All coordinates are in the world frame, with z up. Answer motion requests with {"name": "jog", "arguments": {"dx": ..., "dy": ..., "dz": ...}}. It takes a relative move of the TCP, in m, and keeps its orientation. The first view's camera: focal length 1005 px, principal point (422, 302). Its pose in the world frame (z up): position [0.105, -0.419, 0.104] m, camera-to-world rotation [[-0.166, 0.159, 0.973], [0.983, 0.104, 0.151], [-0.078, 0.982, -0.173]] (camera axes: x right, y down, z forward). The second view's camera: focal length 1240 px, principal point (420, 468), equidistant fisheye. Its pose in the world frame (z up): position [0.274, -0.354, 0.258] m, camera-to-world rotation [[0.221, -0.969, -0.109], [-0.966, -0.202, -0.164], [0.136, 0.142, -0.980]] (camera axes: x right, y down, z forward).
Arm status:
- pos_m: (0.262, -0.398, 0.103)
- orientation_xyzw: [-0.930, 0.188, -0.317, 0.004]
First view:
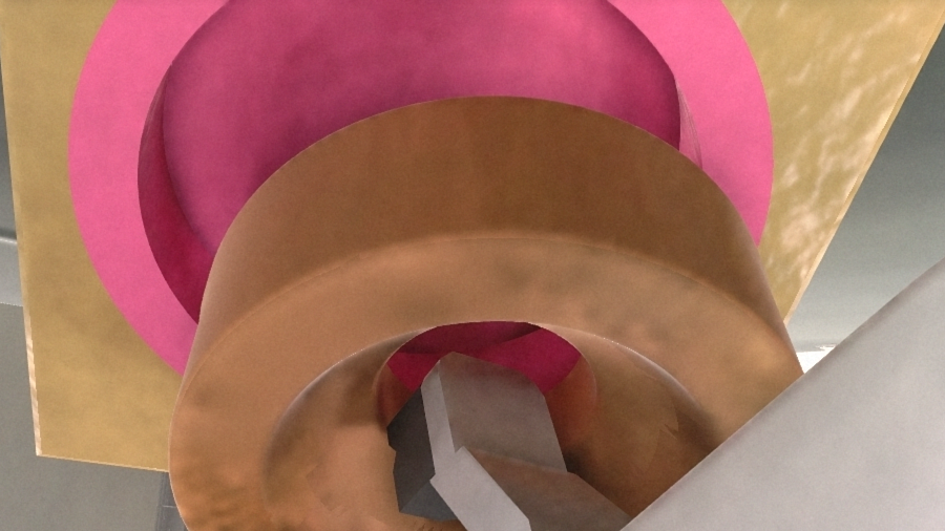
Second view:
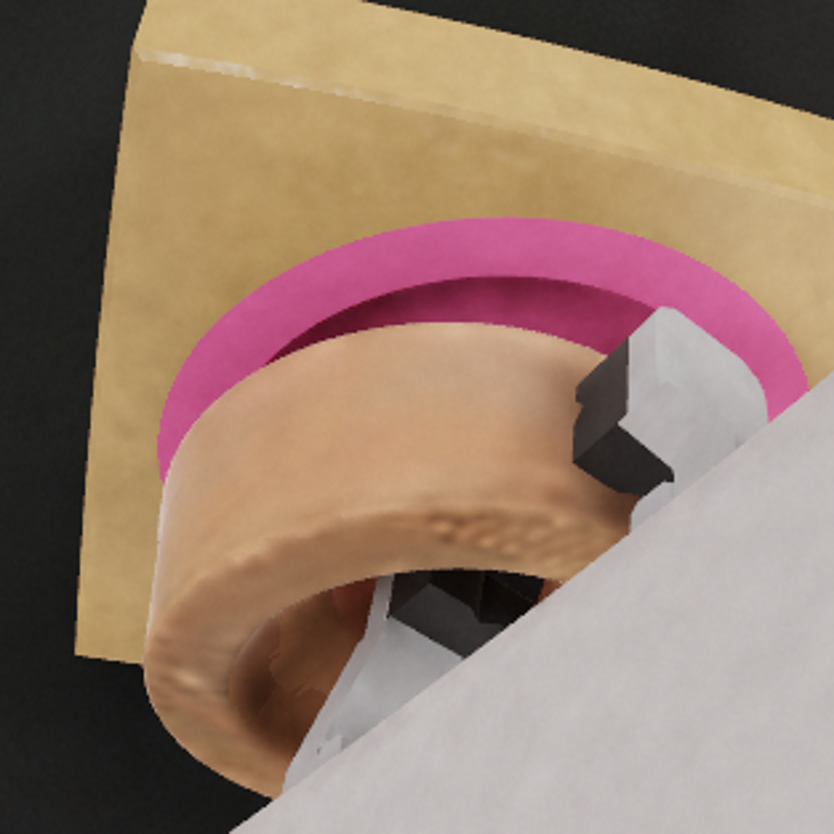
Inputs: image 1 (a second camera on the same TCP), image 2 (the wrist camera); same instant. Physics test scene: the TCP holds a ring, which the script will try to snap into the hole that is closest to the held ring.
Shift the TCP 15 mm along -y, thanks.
{"name": "jog", "arguments": {"dx": 0.000, "dy": -0.015, "dz": 0.000}}

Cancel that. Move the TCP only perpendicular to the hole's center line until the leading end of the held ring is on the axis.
{"name": "jog", "arguments": {"dx": -0.005, "dy": -0.011, "dz": -0.006}}
